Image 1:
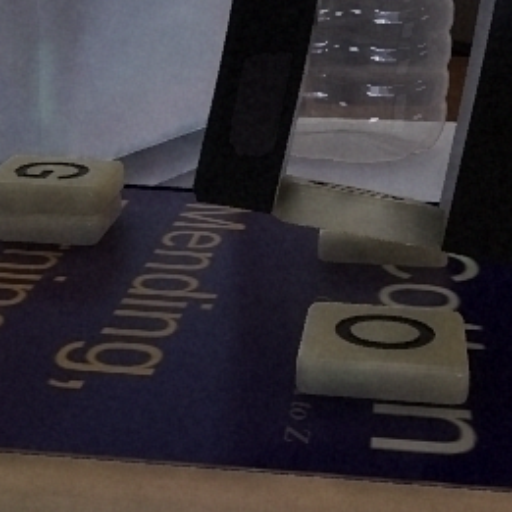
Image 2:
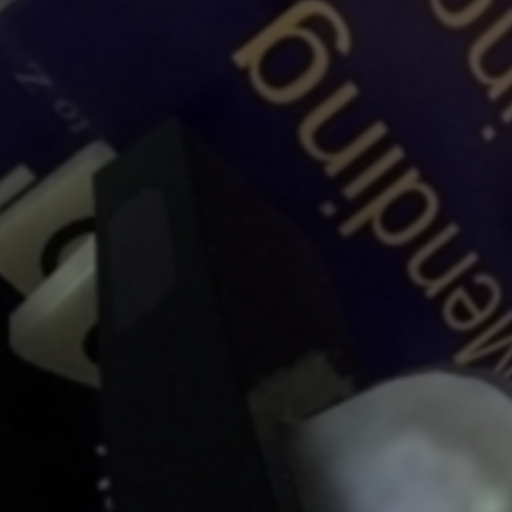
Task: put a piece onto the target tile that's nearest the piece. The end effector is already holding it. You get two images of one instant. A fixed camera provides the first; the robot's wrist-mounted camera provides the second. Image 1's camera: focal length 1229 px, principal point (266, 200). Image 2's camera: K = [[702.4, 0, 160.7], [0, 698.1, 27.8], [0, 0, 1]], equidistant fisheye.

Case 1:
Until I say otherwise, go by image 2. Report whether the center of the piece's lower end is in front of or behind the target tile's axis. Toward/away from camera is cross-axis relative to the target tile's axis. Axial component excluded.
In front
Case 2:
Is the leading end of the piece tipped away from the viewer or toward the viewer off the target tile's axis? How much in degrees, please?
Toward, 15°
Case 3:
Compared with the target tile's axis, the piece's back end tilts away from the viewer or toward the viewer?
Away
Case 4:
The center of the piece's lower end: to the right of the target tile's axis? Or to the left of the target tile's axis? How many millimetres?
Right, 5 mm
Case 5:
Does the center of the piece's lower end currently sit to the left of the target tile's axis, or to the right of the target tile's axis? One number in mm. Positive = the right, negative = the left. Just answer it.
5
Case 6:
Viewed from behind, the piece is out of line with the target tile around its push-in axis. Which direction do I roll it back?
Clockwise
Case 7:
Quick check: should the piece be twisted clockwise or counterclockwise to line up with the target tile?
clockwise
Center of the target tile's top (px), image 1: (384, 331)
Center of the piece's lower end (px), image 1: (349, 227)
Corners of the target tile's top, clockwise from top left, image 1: (308, 298), (464, 308), (471, 370), (294, 358)
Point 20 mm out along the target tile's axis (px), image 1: (393, 166)
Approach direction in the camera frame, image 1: [-0.03, 0.96, 0.27]
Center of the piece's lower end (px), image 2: (139, 304)
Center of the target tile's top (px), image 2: (91, 259)
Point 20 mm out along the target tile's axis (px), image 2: (95, 374)
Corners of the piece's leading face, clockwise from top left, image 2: (1, 321), (121, 203), (278, 280), (153, 379)
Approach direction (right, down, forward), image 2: [-0.10, -0.21, 0.97]
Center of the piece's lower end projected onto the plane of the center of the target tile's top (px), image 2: (131, 243)
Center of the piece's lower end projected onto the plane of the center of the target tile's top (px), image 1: (344, 324)
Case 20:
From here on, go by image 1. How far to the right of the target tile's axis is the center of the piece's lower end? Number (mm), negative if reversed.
-5
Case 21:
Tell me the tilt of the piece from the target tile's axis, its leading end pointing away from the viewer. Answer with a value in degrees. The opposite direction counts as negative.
-13
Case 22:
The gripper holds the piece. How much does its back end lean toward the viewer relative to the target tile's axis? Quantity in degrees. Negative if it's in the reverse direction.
-13
